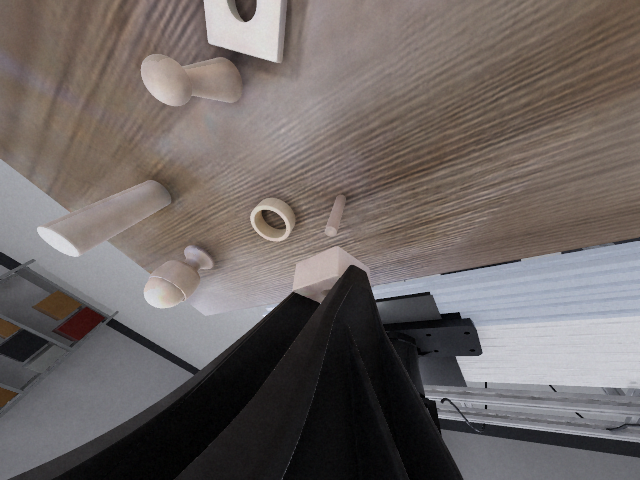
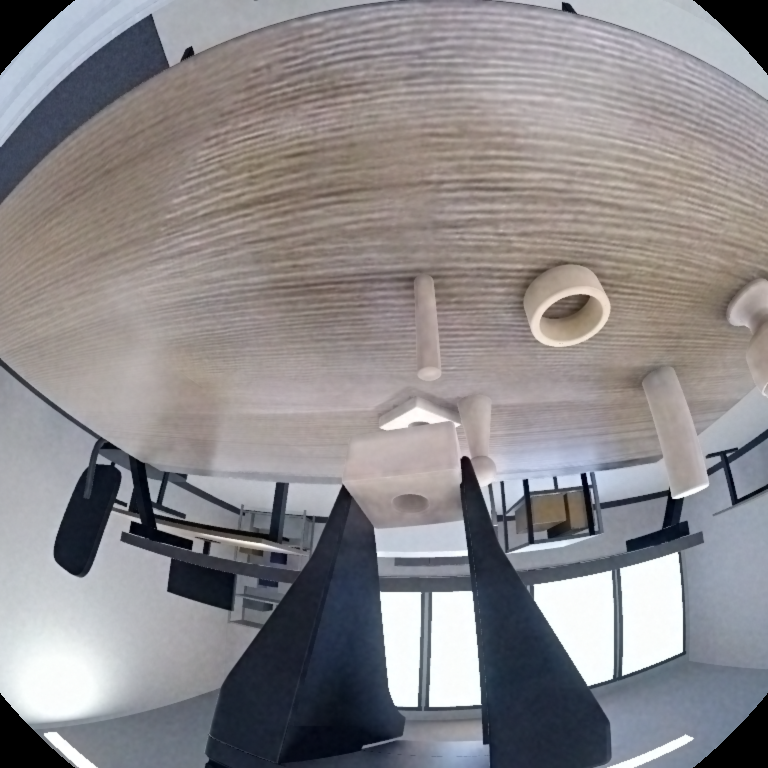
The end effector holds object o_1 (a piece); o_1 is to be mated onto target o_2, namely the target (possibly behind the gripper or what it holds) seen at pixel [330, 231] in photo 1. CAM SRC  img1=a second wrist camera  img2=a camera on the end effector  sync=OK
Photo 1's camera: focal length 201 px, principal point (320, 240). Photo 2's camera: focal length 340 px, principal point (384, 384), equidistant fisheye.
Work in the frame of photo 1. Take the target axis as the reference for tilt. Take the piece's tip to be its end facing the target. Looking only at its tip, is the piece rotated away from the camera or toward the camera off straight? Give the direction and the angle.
Toward the camera, 14°
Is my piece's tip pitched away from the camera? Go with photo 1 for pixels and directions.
No.
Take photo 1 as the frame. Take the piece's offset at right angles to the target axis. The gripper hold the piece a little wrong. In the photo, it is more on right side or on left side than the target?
Right side
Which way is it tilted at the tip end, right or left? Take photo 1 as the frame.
left
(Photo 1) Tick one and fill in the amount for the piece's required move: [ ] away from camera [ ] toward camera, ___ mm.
Away from camera, 1.8 mm
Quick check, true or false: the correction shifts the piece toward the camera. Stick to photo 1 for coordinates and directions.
False
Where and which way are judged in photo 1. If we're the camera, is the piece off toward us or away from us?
toward us
